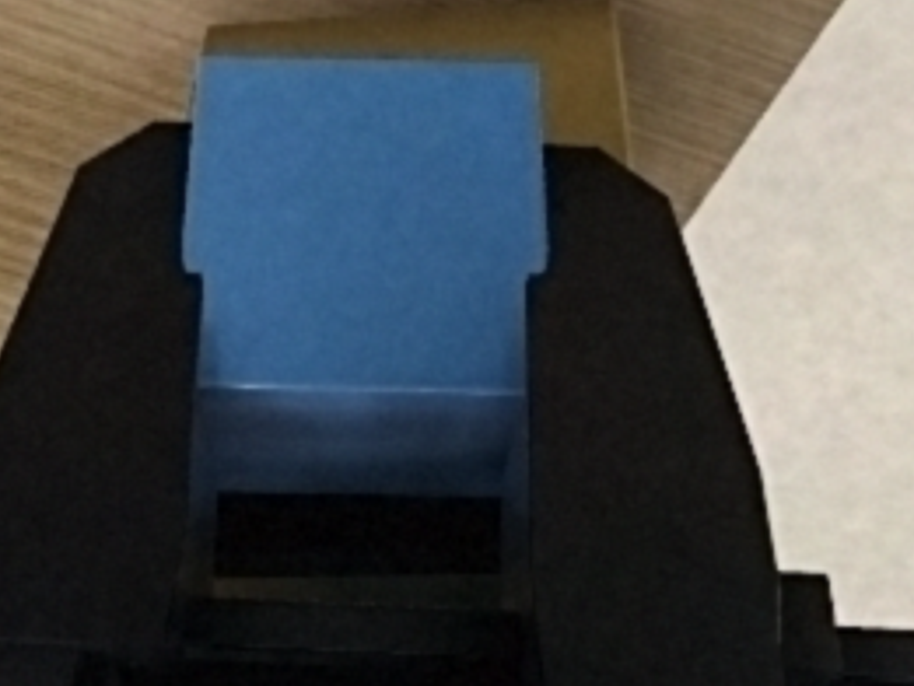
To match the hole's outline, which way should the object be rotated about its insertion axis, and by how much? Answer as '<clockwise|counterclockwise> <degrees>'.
clockwise 2

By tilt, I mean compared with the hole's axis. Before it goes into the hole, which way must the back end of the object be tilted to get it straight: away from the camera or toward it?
The back end must be tilted 24° away from the camera.

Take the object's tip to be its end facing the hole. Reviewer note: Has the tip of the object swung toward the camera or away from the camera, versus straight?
The tip has swung 24° away from the camera.

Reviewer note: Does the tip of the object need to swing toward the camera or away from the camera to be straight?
The tip needs to swing 24° toward the camera.

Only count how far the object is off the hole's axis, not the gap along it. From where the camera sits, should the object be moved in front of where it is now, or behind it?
behind

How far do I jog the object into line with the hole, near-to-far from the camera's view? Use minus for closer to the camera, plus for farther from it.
+1.1 mm

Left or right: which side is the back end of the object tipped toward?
Right

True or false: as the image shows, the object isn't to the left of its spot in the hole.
True

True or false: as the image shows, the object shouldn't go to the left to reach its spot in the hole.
False

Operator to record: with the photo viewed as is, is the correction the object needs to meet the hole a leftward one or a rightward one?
Leftward
